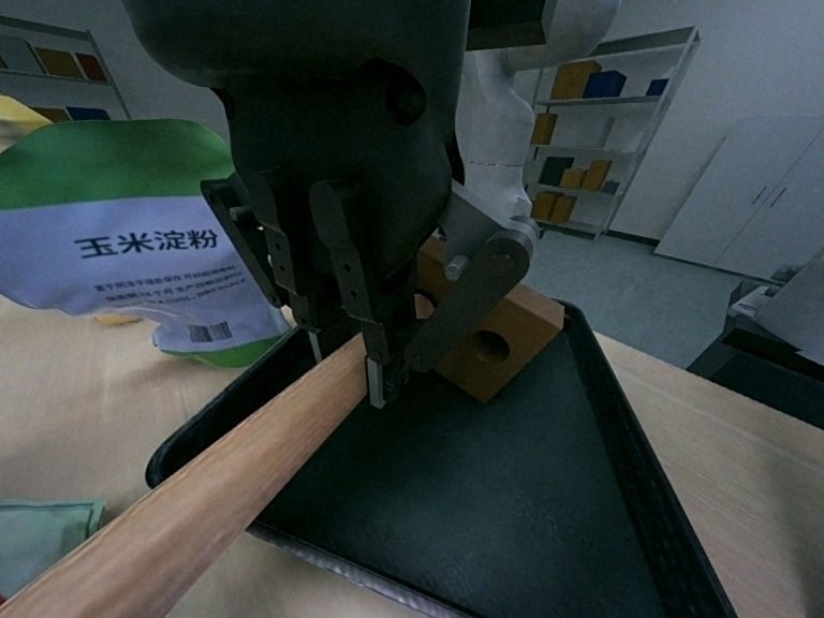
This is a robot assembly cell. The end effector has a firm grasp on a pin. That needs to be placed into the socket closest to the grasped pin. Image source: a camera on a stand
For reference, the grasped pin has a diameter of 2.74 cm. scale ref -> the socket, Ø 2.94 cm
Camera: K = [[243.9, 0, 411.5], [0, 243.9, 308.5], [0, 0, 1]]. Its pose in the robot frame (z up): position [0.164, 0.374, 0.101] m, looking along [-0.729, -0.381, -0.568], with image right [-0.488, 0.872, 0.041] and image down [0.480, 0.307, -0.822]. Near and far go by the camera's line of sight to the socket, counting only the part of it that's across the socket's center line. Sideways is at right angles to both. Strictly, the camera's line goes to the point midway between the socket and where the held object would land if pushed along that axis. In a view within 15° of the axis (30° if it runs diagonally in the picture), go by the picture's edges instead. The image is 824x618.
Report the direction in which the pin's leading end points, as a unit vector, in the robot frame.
[-1.00, -0.02, -0.09]

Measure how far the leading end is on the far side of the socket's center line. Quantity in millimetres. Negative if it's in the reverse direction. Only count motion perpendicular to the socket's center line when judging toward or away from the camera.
2.6

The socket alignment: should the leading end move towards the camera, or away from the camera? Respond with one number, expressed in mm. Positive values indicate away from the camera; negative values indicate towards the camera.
-2.6

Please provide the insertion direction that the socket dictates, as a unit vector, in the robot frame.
[-1.00, 0.00, 0.00]

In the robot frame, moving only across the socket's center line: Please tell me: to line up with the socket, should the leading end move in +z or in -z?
+z

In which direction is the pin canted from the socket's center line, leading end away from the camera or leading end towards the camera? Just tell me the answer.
away

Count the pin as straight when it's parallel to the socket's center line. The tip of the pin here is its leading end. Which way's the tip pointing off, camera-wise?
Away from the camera.

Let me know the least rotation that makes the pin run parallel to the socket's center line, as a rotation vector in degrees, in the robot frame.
[0, 5, -1]
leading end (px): [419, 309]
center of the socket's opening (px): [420, 305]
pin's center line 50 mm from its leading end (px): [383, 342]
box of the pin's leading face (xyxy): [403, 293, 435, 325]
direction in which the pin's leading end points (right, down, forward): [0.47, -0.41, 0.78]
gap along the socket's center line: 1.5 mm
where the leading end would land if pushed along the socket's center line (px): [420, 308]
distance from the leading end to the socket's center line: 2.9 mm
